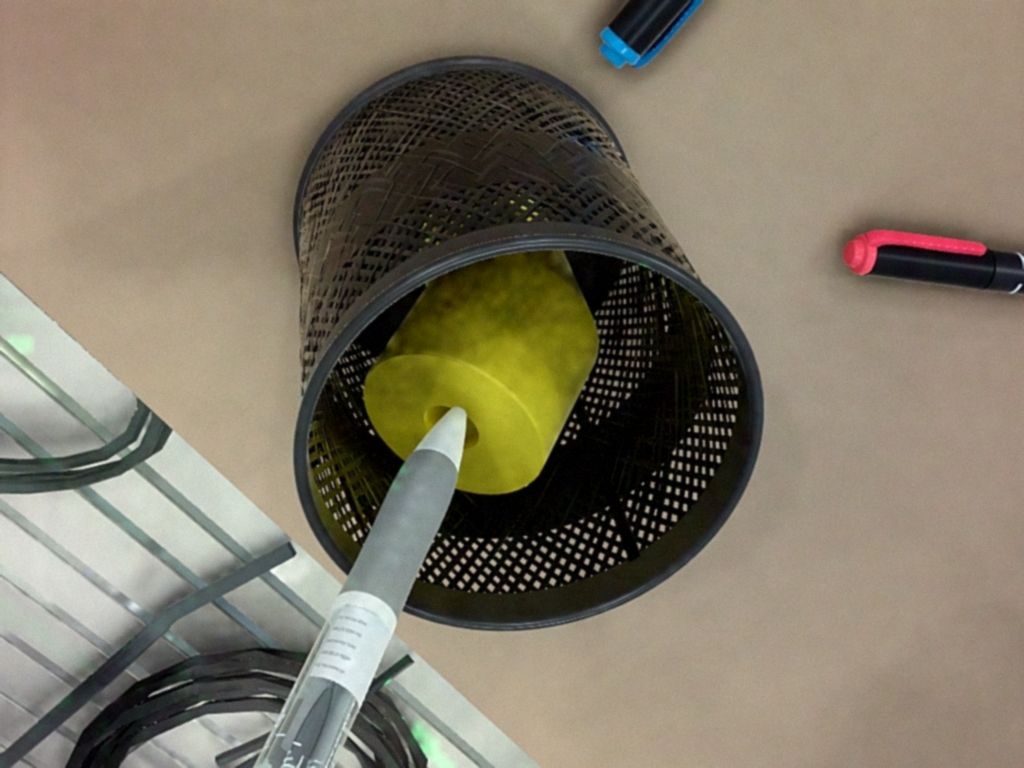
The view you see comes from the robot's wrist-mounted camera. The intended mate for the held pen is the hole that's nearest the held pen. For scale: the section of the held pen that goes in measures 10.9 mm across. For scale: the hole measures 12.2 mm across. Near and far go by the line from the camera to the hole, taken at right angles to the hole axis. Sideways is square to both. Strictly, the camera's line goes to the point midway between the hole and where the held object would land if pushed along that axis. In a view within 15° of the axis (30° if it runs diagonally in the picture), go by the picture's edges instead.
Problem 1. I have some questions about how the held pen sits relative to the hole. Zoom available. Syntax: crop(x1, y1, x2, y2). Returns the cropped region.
crop(290, 300, 540, 550)
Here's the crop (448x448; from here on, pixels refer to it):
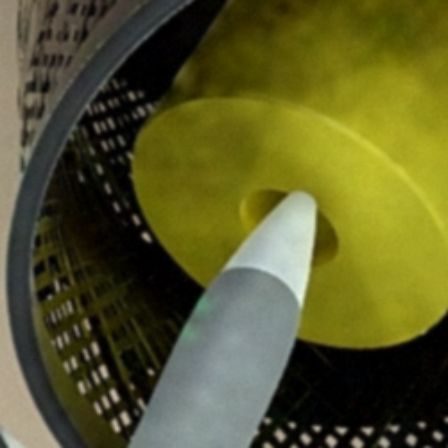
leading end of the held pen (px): (302, 202)
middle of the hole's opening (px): (289, 228)
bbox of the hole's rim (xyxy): [240, 189, 338, 266]
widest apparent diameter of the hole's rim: 108 px
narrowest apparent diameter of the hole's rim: 64 px
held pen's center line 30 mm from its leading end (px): (210, 399)
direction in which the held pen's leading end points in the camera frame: [0.27, -0.63, 0.73]
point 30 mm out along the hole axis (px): (170, 430)
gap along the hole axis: 2.8 mm
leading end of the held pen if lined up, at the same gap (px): (278, 246)
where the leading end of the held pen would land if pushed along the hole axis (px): (312, 184)
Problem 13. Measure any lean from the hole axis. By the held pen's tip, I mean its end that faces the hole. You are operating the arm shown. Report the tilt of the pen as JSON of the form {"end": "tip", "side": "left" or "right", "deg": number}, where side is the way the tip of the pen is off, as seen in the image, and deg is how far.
{"end": "tip", "side": "left", "deg": 4}
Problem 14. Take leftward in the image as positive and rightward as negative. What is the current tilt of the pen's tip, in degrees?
4°
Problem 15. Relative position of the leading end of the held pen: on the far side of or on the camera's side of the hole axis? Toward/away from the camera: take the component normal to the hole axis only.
camera's side
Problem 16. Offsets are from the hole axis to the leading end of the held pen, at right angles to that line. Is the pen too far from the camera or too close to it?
Too close to the camera, by 9.3 mm.
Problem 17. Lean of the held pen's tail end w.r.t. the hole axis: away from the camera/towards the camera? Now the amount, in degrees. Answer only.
towards, 8 degrees
